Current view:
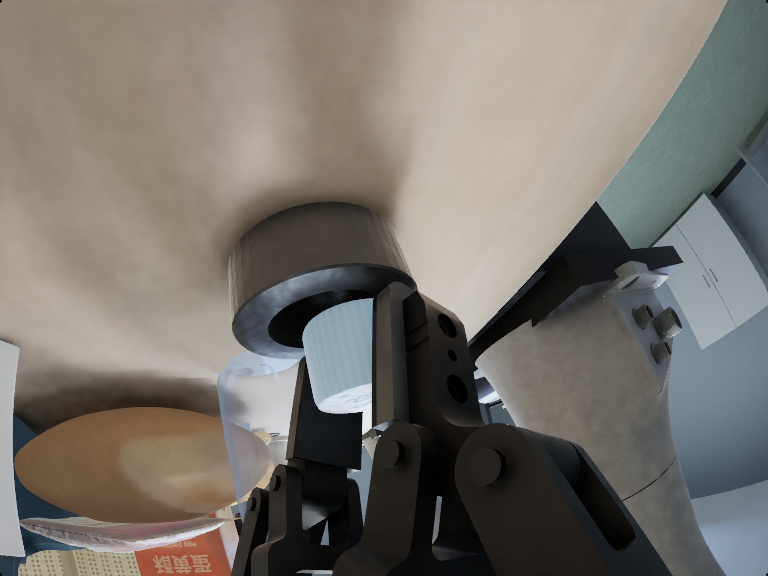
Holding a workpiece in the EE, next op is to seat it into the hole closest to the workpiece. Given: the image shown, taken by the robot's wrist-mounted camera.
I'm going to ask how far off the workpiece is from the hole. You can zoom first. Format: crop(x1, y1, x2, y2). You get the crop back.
crop(240, 170, 550, 480)
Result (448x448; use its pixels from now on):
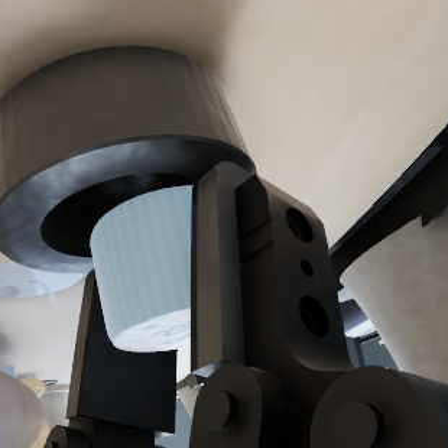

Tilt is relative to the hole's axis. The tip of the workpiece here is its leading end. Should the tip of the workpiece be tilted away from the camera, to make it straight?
No

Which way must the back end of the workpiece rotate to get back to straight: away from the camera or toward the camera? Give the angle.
Away from the camera, 3°

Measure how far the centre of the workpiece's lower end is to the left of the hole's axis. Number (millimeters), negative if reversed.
-8.3

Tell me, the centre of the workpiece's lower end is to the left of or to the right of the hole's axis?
right

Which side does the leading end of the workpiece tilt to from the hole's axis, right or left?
right

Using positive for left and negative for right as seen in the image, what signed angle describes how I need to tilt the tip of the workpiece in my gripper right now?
3°

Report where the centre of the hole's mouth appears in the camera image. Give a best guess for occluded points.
[127, 221]

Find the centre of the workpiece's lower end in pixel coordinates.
[170, 227]

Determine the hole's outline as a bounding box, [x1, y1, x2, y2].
[40, 172, 211, 257]

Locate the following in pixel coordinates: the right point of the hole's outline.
[211, 199]

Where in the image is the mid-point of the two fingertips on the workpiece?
[184, 262]

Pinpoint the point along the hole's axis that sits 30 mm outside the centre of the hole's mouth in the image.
[164, 362]

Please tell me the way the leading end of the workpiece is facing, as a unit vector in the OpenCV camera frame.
[-0.23, -0.82, 0.52]

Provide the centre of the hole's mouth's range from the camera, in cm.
9.9 cm

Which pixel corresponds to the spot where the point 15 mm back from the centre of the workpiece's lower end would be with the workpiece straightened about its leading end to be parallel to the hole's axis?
[190, 294]

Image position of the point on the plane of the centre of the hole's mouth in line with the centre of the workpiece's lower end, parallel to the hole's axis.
[166, 215]
